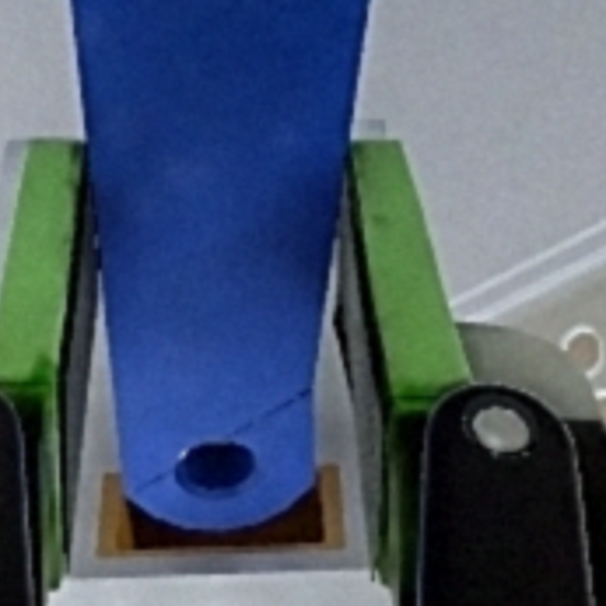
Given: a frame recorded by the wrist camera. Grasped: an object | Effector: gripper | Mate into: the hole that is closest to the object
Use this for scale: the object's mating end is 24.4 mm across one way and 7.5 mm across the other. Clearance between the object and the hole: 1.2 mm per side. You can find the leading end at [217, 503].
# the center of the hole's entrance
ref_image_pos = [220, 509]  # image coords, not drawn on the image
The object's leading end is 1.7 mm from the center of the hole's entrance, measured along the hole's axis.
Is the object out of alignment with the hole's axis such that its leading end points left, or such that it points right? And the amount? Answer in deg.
Left, 4.5°
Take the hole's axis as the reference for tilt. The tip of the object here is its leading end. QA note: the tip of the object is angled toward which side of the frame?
Left
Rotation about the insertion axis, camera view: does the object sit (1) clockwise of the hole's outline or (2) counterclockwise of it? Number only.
2
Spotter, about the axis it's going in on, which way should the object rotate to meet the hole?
Clockwise
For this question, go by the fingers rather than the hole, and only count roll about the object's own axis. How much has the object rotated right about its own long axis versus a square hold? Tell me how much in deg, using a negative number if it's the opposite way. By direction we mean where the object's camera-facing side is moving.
+2.1
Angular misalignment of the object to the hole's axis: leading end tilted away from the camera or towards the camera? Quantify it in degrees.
Away, 3.4°
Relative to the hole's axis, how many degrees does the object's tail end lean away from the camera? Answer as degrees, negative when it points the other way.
-3.4
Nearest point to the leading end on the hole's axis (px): [219, 501]
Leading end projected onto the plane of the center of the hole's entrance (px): [218, 512]
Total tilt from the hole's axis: 5.6°
